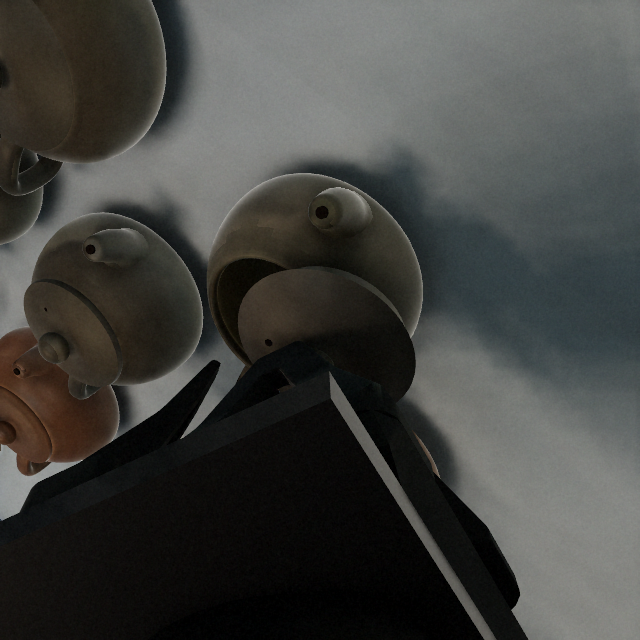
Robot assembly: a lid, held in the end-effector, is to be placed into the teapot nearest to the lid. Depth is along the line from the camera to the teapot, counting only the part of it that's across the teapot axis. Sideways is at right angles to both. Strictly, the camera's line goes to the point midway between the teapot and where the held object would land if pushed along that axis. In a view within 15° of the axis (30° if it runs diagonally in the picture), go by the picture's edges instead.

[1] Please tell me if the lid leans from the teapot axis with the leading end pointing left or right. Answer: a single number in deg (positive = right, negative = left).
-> -10
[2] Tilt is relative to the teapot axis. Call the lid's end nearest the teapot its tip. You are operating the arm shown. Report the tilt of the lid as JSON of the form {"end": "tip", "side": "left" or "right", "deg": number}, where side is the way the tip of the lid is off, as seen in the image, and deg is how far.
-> {"end": "tip", "side": "left", "deg": 10}
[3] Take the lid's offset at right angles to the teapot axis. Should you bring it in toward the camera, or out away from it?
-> Out away from it
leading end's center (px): [333, 329]
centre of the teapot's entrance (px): [272, 323]
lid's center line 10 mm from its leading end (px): [321, 351]
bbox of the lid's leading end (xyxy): [262, 264, 407, 386]
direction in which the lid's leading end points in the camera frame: [0.34, -0.60, 0.72]
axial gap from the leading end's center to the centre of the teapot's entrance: 5.9 mm
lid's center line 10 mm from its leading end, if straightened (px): [315, 348]
